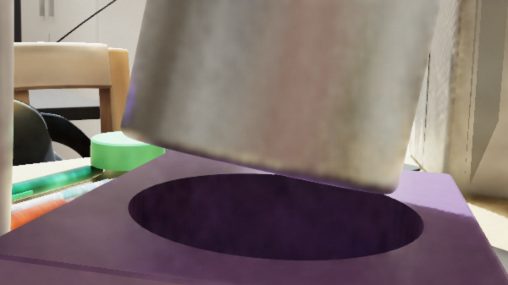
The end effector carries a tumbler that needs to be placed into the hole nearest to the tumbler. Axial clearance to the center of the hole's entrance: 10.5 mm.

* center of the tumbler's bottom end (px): (257, 165)
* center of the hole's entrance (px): (275, 206)
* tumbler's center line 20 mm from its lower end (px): (273, 90)
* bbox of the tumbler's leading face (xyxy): [120, 135, 393, 196]
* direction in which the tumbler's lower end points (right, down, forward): [-0.21, 0.98, 0.01]
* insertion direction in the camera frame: [-0.05, 0.98, 0.19]
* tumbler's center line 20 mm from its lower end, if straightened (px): (261, 88)
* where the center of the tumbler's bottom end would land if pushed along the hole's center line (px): (254, 203)

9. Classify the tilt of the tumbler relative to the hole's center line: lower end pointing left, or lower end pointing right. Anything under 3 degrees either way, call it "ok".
left

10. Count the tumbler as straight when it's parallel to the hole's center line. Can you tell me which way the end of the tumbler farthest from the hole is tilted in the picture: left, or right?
Right

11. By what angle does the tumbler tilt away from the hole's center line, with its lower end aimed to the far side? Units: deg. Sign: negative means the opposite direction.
-11

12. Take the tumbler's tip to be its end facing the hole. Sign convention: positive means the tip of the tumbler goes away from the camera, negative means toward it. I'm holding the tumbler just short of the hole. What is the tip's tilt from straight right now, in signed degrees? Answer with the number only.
-11
